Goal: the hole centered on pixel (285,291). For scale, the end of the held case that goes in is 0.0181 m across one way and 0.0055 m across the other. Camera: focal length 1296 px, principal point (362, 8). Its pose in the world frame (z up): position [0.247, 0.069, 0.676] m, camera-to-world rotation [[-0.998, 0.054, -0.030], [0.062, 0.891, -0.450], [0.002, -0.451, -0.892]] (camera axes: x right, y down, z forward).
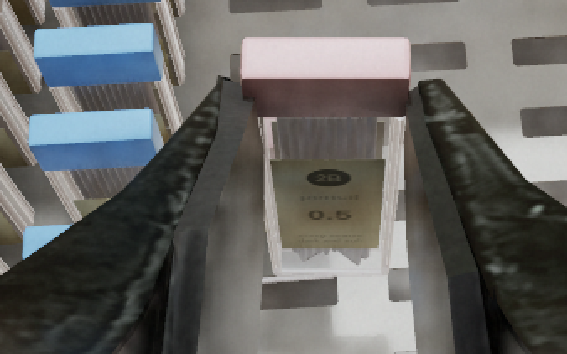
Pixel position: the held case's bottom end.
(331, 260)
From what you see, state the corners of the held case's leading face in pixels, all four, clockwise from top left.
(274, 243), (388, 243), (389, 277), (273, 277)
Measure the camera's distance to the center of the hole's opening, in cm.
22.5 cm
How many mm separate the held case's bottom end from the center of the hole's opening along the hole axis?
Unclear when looking along the axis: roughly 8 to 32 mm. A look from the side would help.
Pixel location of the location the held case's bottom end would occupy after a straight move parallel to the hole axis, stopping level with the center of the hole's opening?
(333, 290)
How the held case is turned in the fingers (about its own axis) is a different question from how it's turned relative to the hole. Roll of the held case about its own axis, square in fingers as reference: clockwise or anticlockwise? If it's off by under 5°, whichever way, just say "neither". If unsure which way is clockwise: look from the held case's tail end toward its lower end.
neither
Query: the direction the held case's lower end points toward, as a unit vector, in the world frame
[0.01, 0.02, -1.00]
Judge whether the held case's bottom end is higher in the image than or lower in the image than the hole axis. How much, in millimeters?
0.2 mm higher
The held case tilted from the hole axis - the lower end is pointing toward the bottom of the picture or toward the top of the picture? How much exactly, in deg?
1° down
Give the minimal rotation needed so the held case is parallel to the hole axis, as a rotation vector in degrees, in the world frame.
[-1, 1, 0]
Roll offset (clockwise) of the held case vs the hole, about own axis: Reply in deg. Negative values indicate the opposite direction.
+3
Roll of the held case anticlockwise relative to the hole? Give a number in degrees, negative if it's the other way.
-3
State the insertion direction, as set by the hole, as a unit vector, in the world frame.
[0.00, 0.00, -1.00]
